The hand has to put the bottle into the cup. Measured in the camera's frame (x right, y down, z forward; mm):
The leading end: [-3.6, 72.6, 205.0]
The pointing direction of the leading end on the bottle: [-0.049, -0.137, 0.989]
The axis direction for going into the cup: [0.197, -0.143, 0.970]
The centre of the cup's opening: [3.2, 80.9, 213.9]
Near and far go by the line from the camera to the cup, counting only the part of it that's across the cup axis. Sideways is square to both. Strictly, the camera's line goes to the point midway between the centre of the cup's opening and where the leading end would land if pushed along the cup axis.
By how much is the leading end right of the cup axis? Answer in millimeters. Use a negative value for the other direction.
-8

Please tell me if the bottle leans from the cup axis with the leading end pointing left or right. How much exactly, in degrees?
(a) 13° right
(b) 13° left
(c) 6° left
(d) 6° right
b

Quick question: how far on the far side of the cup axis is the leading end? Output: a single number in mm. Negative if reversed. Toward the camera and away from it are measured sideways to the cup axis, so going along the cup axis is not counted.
-7

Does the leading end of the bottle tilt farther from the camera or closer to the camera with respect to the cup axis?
farther
